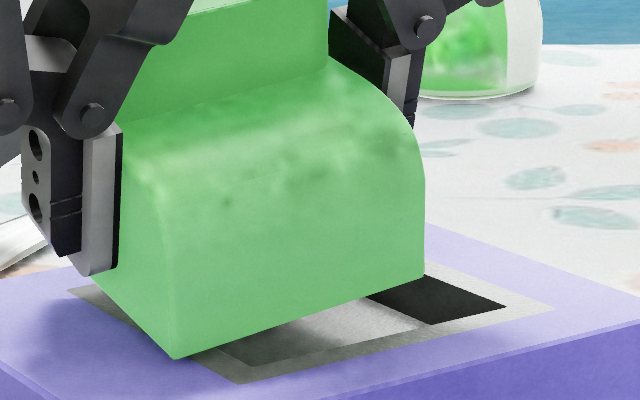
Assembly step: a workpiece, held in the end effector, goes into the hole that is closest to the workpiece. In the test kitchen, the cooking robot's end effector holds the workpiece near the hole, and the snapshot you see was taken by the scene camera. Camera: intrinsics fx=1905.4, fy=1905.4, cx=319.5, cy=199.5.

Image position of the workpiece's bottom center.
(231, 255)

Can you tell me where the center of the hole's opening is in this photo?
(304, 299)

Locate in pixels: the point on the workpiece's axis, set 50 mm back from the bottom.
(223, 47)

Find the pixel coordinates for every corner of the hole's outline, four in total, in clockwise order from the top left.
(108, 291), (346, 243), (508, 306), (252, 367)

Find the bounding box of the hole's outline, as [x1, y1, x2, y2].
[108, 243, 508, 367]

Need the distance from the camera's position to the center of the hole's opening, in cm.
42.2 cm

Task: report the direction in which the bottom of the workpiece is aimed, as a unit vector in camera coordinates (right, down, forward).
[0.01, 0.88, 0.47]

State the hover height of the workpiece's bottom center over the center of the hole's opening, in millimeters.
10.3 mm

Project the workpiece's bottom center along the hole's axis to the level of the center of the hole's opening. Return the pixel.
(232, 300)

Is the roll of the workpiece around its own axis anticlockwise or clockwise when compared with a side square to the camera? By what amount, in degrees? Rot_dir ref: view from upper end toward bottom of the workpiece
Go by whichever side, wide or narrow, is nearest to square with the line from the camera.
anticlockwise, 29°

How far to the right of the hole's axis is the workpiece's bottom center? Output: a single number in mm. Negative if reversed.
-15.8

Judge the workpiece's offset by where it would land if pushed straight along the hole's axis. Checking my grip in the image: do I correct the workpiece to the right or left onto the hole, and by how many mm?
Right, 15.8 mm

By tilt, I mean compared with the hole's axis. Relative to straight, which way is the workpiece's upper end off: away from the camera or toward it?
Its upper end is off toward the camera.

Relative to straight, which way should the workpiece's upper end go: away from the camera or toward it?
Its upper end should go away from the camera.

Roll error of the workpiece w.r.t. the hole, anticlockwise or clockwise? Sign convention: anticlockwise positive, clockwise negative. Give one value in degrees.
-1
